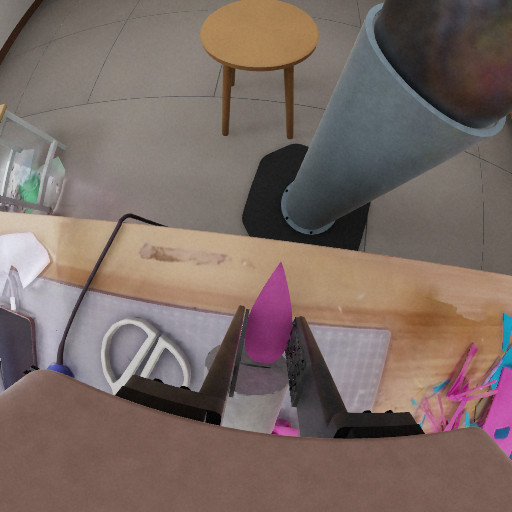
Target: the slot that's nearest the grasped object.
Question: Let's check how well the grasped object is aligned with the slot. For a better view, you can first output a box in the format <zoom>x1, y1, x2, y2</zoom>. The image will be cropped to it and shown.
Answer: <zoom>150, 230, 330, 410</zoom>
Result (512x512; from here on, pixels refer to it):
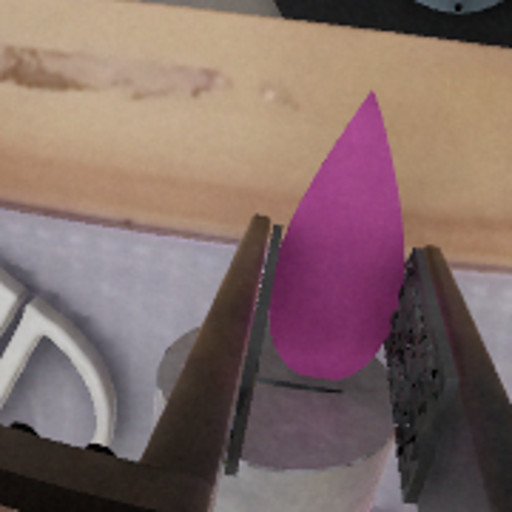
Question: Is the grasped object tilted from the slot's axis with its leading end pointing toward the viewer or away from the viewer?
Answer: toward
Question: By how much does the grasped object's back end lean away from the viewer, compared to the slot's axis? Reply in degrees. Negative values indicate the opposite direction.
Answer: +2
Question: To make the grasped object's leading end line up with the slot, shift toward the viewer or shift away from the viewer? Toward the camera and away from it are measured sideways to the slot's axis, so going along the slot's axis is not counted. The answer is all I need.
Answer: toward
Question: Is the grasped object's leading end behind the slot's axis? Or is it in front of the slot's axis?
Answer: behind
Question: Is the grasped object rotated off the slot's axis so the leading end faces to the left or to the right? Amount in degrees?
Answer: right, 1°
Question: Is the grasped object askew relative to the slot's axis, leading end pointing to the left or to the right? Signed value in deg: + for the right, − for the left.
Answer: +1
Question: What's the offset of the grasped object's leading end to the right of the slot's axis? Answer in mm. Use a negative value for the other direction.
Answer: +7.4
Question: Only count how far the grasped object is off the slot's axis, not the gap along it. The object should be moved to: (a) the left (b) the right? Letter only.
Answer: a
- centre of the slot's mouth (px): (281, 383)
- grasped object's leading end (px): (318, 377)
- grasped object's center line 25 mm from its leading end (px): (338, 279)
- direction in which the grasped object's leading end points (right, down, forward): [-0.15, 0.96, 0.24]
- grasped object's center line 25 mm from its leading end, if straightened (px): (340, 281)
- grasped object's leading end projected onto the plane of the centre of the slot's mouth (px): (316, 386)
